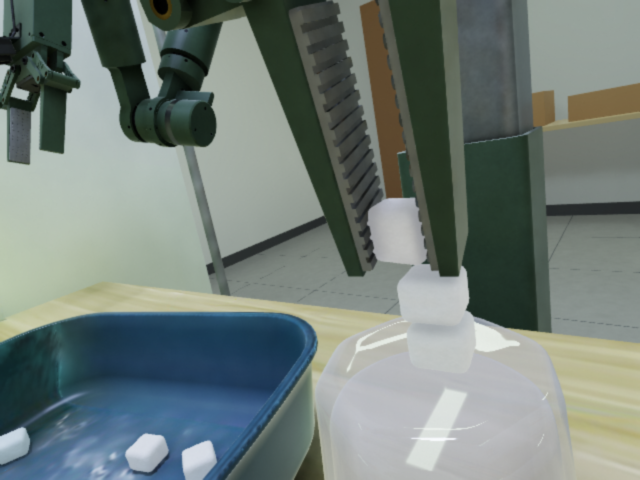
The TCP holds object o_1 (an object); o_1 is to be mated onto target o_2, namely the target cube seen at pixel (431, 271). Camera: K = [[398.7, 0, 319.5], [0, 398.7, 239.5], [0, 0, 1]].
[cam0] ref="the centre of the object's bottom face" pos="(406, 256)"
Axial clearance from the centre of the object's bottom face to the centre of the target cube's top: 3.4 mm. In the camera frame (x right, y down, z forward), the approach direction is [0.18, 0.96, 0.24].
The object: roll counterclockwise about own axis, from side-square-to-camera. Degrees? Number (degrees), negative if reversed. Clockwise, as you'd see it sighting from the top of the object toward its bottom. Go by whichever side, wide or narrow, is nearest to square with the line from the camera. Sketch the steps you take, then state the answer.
Across its bottom, its midline runs from (383, 254) to (431, 258)
Square to the camera, that would run from (379, 260) to (434, 252)
So it's rolled about 32° clockwise
Final answer: -32
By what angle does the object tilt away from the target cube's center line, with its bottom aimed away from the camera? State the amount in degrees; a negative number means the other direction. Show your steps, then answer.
Bottom at (406, 256)
10 mm back along its center line: (400, 224)
If it were straight, that would be at (402, 222)
The difference has a component of 1.0 px towards the camera
At about 0.82 px/mm, that's 1.0 / 0.82 = 1.2 mm
Its top leans asin(1.2 / 10) = 7° that way, so its bottom points away from the camera
Final answer: 7
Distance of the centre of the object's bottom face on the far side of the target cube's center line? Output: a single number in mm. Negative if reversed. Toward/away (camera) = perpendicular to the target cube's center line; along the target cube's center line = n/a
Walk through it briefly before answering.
Bottom at (406, 256), target cube at (431, 271)
Gap along the axis ≈ 3.4 mm
Pushed straight on, it lands at (408, 267)
Its miss has a component of 6.0 px away from the camera
Scale that way ≈ 1.21 px/mm
Offset = 6.0 / 1.21 = 5.0 mm
Final answer: 5.0
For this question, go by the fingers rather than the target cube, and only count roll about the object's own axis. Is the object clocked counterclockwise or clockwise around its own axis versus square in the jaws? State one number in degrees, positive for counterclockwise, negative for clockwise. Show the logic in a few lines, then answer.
Across its bottom, its midline runs from (383, 254) to (431, 258)
Square in the fingers, that would run from (380, 257) to (434, 255)
So it's rolled about 14° clockwise
Final answer: -14
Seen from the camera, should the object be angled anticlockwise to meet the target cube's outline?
Yes
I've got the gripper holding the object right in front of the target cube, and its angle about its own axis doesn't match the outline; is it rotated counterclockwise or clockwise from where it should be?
It's rotated 11° clockwise from where it should be.
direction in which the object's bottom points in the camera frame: [0.23, 0.91, 0.34]
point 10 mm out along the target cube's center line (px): (427, 236)
